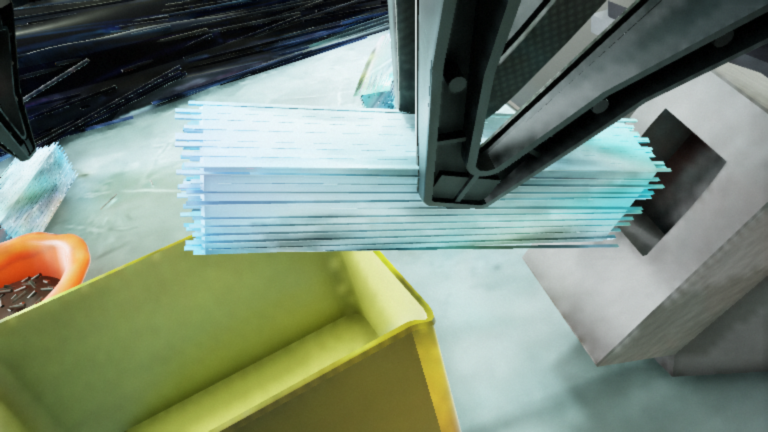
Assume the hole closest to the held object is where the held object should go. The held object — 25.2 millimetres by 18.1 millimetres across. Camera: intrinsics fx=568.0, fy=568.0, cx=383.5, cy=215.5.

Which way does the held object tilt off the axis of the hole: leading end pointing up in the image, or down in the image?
up
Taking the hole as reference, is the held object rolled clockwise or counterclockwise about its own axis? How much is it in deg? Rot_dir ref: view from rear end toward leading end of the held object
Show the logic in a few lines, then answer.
Across its leading end, its midline runs from x=610, y=158 to x=647, y=214
Matched to the hole, that would run from x=608, y=161 to x=649, y=211
So it's rolled about 5° clockwise
So: clockwise, 5°
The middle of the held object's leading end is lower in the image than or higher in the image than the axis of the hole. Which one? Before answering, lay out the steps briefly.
Leading end at x=627, y=185, hole at x=654, y=183
Gap along the axis ≈ 4.3 mm
Pushed straight in, it lands at x=639, y=186
Its miss has a component of 4.6 px down in the image
Scale that way ≈ 4.29 px/mm
Offset = 4.6 / 4.29 = 1.1 mm
So: lower
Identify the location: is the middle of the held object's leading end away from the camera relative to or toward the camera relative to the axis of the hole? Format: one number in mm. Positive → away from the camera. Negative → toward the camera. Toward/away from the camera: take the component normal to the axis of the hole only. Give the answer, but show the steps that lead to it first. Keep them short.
Leading end at x=627, y=185, hole at x=654, y=183
Gap along the axis ≈ 4.3 mm
Pushed straight in, it lands at x=639, y=186
Its miss has a component of 14.3 px away from the camera
Scale that way ≈ 3.88 px/mm
Offset = 14.3 / 3.88 = 3.7 mm
So: 3.7
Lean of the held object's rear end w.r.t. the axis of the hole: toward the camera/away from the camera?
away
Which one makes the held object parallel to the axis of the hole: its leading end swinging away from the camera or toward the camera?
away
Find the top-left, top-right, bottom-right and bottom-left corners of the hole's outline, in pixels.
x=664, y=107, x=732, y=165, x=643, y=257, x=591, y=197
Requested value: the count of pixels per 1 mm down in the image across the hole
4.3
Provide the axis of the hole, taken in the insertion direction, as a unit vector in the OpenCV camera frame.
[0.85, 0.03, 0.52]
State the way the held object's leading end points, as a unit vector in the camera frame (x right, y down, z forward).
[0.95, -0.01, 0.30]
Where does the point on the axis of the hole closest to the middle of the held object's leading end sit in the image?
x=642, y=182
